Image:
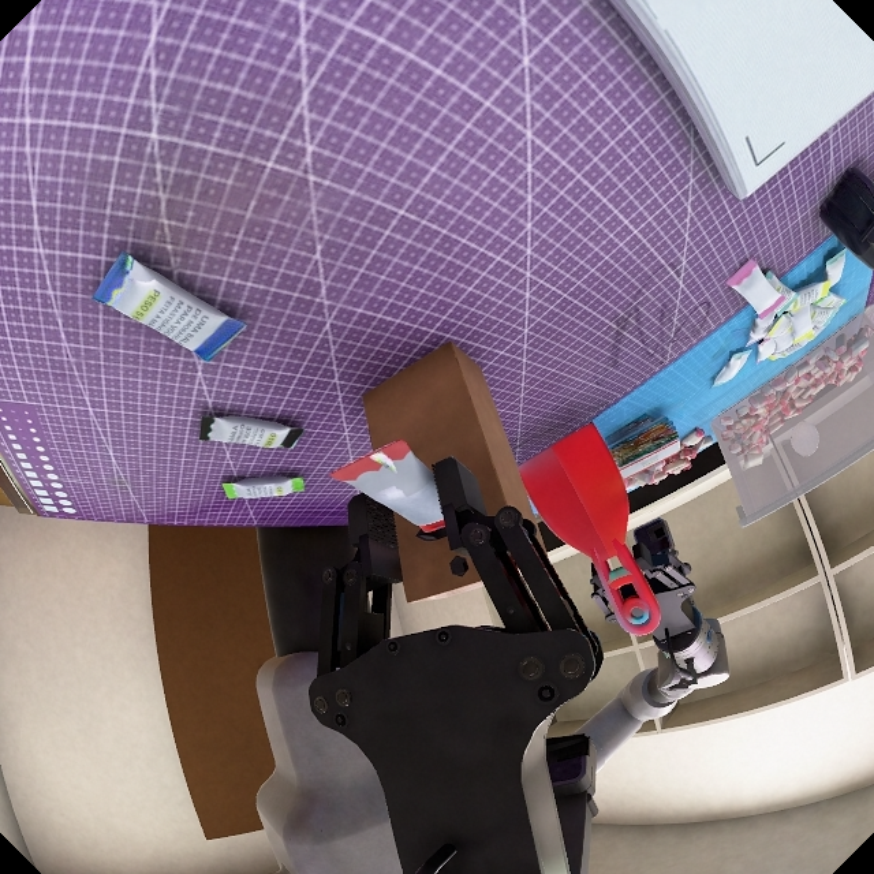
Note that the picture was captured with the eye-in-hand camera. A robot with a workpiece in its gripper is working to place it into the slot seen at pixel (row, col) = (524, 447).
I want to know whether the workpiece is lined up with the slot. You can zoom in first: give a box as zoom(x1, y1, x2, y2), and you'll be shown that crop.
zoom(300, 350, 580, 630)
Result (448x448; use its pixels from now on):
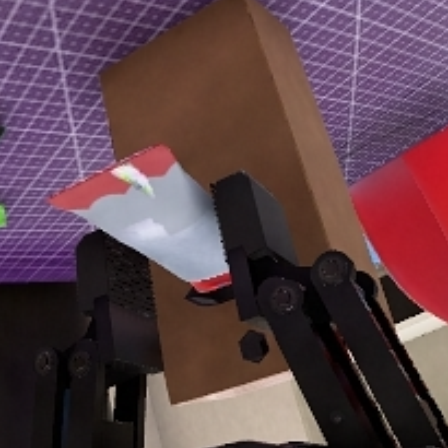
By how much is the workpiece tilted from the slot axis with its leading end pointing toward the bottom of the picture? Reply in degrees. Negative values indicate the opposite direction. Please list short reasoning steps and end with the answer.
Leading end at [246, 276]
50 mm back along its center line: [137, 199]
If it were straight, that would be at [123, 255]
The difference has a component of 58.4 px toward the top of the picture
At about 5.01 px/mm, that's 58.4 / 5.01 = 11.7 mm
Its rear end leans asin(11.7 / 50) = 14° that way, so its leading end points toward the bottom of the picture
Answer: 14
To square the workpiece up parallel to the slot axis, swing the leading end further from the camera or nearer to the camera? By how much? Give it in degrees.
0°
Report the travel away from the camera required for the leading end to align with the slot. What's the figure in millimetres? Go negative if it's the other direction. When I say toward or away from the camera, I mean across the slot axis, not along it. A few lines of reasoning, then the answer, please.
Leading end at [246, 276], slot at [235, 280]
Gap along the axis ≈ 7.5 mm
Pushed straight in, it lands at [260, 278]
Its miss has a component of 24.0 px nearer to the camera
Scale that way ≈ 3.2 px/mm
Offset = 24.0 / 3.2 = 7.5 mm
Answer: 7.5
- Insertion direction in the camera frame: [0.52, 0.25, 0.82]
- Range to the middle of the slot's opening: 18.1 cm
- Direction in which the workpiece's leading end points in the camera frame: [0.47, 0.47, 0.75]
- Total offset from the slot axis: 7.6 mm
